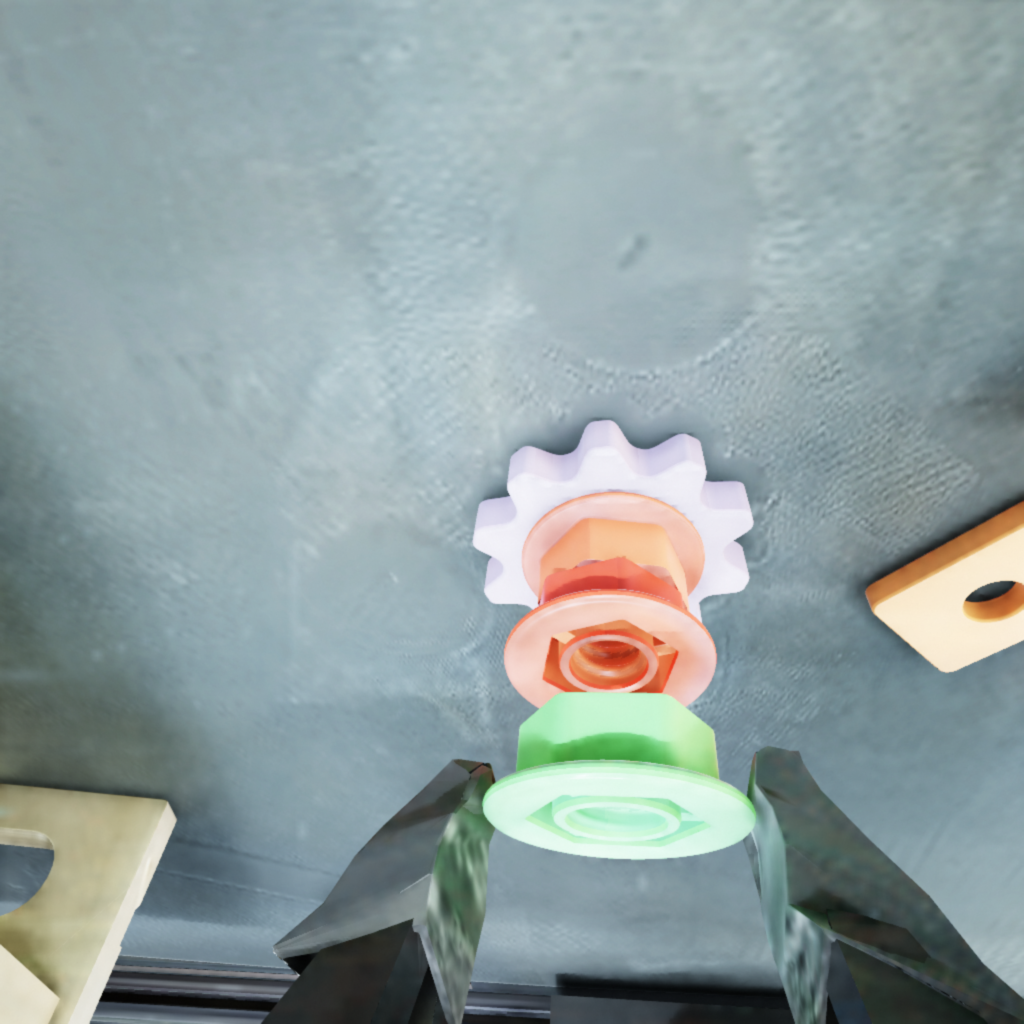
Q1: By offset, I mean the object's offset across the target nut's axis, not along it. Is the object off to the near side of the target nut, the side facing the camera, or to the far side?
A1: near
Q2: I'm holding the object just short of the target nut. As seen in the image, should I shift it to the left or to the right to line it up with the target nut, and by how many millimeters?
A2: To the left, 0.6 mm
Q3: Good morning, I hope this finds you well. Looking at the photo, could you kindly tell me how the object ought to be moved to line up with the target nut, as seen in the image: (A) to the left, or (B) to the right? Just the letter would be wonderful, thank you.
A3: A
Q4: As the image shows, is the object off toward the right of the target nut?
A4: Yes
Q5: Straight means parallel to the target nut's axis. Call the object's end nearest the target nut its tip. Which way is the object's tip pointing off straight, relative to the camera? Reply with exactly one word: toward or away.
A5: toward
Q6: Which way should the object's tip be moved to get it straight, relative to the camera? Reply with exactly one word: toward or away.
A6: away
